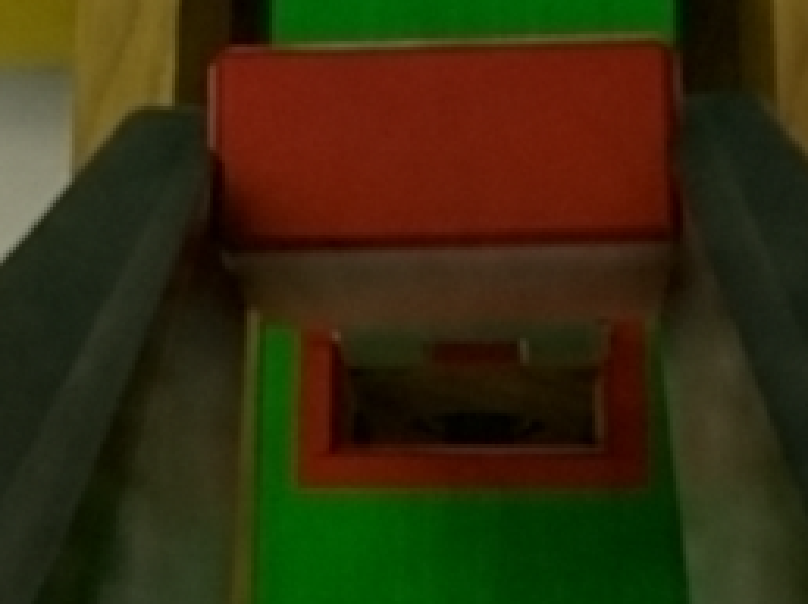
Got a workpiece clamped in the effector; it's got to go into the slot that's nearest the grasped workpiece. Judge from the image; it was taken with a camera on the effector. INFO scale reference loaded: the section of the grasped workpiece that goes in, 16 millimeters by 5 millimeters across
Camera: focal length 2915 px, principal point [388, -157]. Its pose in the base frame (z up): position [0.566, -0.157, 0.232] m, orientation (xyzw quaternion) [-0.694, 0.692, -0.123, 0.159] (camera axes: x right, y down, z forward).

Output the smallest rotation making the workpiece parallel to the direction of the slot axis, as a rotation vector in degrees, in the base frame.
[0, 4, 0]

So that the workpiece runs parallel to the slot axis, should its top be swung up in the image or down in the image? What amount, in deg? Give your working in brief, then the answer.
Lower end at [478, 336]
50 mm back along its center line: [446, 150]
If it were straight, that would be at [455, 87]
The difference has a component of 62.3 px down in the image
At about 20.32 px/mm, that's 62.3 / 20.32 = 3.1 mm
Its top leans asin(3.1 / 50) = 4° that way, so its lower end points up in the image
Final answer: up, 4°

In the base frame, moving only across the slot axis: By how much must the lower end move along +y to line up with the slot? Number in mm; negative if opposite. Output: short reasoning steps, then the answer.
Move right ≈ -0.6 mm, along [0.01, -1.00, 0.00]
Move down in the image ≈ 2.4 mm, along [-1.00, -0.01, 0.00]
y: -0.6 × -1.0 + 2.4 × -0.01 = 0.6 mm
Final answer: 0.6

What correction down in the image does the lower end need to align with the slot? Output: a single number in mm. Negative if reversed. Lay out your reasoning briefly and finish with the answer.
Lower end at [478, 336], slot at [472, 398]
Gap along the axis ≈ 7.0 mm
Pushed straight in, it lands at [480, 361]
Its miss has a component of 36.6 px up in the image
Scale that way ≈ 15.24 px/mm
Offset = 36.6 / 15.24 = 2.4 mm
Final answer: 2.4

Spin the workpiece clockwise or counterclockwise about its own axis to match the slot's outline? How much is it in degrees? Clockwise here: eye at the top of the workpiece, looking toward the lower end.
clockwise, 1°

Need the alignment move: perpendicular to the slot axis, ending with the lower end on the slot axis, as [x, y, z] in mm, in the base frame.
[-2.4, 0.5, 0.0]
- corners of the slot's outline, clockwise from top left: [338, 348], [606, 348], [608, 449], [336, 448]
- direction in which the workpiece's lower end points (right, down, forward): [0.06, 0.33, 0.94]
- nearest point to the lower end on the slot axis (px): [469, 374]
